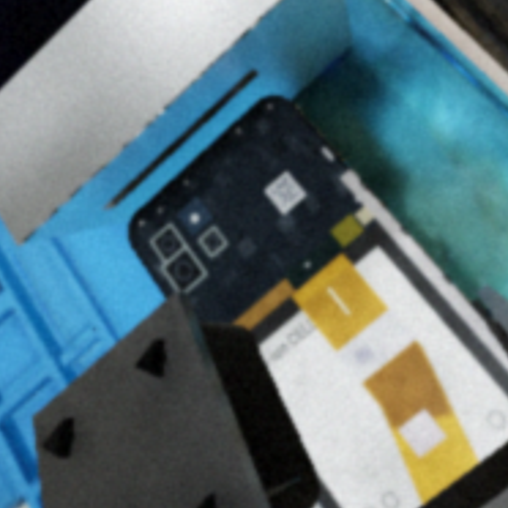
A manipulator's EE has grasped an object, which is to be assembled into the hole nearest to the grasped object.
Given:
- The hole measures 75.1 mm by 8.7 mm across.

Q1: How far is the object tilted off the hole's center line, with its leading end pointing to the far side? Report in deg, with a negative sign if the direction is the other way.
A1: 0
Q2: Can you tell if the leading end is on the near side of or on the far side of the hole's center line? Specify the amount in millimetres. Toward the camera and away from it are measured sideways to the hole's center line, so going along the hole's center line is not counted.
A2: Unclear from this view: somewhere between 11 mm to the near side and 2 mm to the far side. I'd look again from closer, or from another side.
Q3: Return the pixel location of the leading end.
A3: (198, 157)
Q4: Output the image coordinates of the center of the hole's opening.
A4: (180, 141)
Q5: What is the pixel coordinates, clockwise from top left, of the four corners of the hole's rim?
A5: (100, 210), (253, 68), (259, 73), (114, 207)
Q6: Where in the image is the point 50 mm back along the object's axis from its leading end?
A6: (292, 278)
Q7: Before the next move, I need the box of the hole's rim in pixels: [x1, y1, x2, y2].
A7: [100, 68, 259, 210]
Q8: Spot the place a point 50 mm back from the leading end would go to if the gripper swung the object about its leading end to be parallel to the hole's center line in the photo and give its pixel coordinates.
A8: (292, 278)
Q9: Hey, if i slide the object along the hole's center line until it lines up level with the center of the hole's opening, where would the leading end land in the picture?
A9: (181, 135)
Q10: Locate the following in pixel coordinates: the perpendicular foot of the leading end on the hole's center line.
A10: (197, 163)
